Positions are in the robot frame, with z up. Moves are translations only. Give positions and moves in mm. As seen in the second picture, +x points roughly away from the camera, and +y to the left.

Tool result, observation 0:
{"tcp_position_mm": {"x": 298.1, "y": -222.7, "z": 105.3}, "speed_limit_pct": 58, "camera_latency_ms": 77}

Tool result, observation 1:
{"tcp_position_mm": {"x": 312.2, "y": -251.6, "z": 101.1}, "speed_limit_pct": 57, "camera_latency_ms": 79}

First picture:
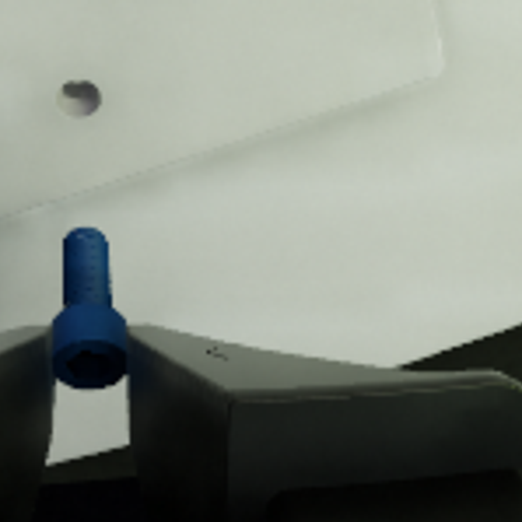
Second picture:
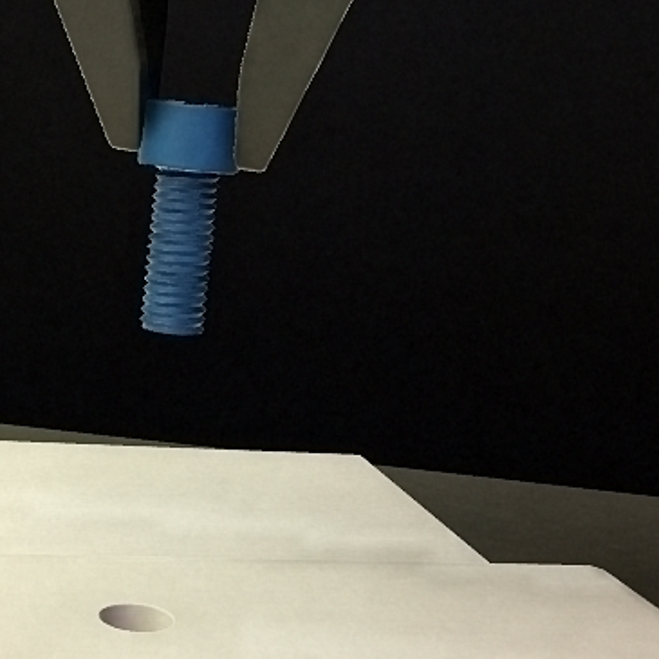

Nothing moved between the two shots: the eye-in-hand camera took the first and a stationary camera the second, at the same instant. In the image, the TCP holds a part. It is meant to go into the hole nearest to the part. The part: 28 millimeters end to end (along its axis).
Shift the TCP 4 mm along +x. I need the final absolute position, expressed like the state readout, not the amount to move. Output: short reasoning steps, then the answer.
Now at {"x": 312.2, "y": -251.6, "z": 101.1}
Move by {"x": 4.0, "y": 0.0, "z": 0.0}
x: 312.2 + 4.0 = 316.2
y: -251.6 + 0.0 = -251.6
z: 101.1 + 0.0 = 101.1
So: {"x": 316.2, "y": -251.6, "z": 101.1}
